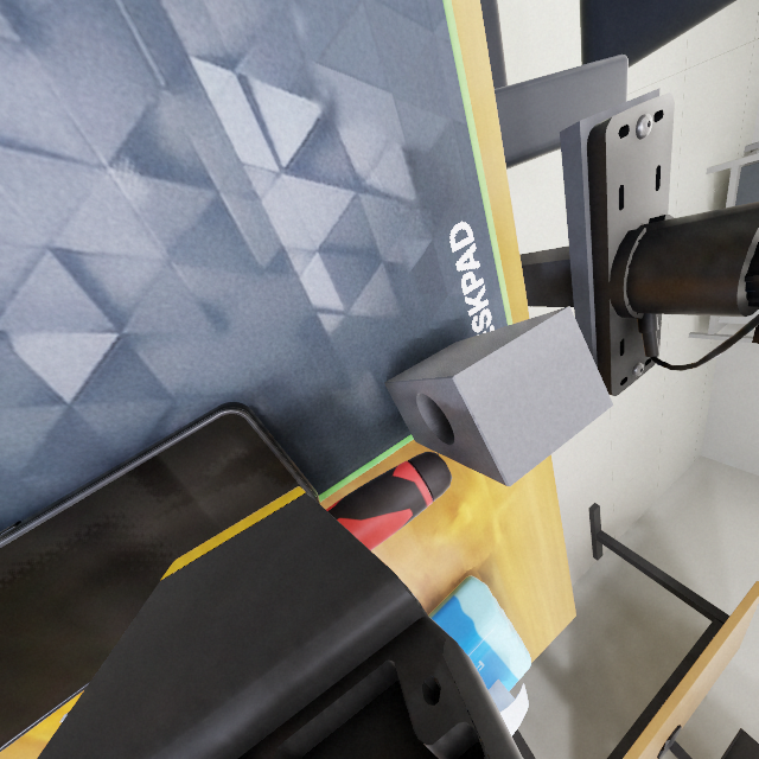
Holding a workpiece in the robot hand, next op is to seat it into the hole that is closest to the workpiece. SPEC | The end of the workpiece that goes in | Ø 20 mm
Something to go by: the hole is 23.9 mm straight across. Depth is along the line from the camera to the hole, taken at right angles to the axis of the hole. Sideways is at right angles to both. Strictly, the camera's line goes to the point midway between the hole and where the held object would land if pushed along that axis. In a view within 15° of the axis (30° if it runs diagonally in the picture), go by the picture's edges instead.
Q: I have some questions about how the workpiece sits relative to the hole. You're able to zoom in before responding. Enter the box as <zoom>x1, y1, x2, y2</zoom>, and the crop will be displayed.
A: <zoom>310, 300, 570, 560</zoom>
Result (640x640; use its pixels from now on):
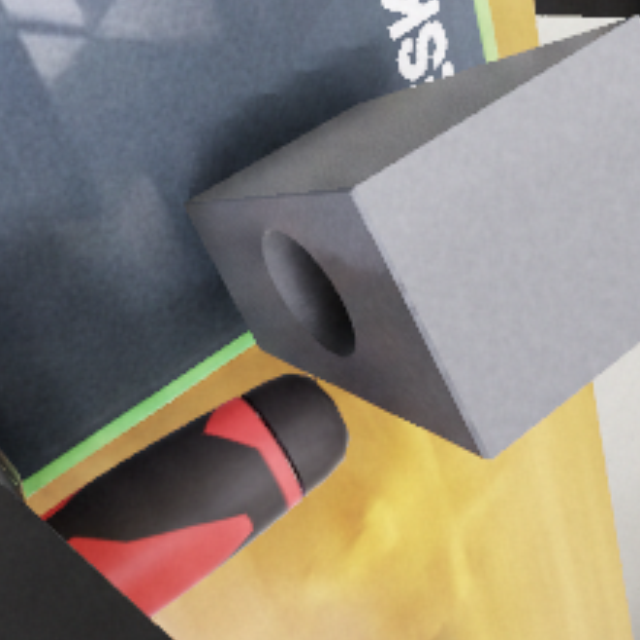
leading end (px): (331, 403)
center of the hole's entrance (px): (305, 293)
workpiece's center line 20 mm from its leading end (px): (229, 472)
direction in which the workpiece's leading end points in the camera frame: [0.86, -0.46, 0.23]
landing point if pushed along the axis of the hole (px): (356, 386)
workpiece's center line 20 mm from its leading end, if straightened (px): (230, 475)

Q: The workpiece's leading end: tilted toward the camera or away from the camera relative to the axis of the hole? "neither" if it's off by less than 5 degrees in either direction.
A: neither
